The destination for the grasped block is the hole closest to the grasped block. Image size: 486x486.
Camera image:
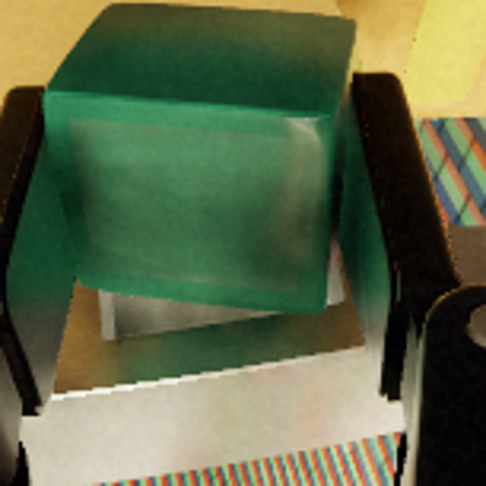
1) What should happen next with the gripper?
Swing the grasped block's rear end 10 degrees toward the viewer, pivoting on its leading end. Twist it 19 degrees anticlockwise, as seen from its rear end. Shift the grasped block 3.3 mm away from the viewer. Then slide it straight in.
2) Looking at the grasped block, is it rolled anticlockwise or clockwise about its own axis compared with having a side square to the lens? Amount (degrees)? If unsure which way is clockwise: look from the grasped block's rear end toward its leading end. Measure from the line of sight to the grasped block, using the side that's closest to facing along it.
11 degrees clockwise
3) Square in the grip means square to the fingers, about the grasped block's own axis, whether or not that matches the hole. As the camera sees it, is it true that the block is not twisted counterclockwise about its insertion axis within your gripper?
Yes
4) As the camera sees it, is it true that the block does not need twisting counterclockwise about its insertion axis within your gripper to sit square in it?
No
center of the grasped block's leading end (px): (218, 252)
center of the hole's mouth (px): (217, 251)
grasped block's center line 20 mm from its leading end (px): (215, 139)
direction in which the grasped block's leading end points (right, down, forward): [-0.04, 0.80, 0.60]
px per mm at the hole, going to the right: 6.6
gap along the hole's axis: 4.4 mm
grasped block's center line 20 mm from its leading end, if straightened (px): (213, 157)
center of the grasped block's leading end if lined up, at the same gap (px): (216, 234)
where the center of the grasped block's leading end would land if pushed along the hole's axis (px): (218, 269)
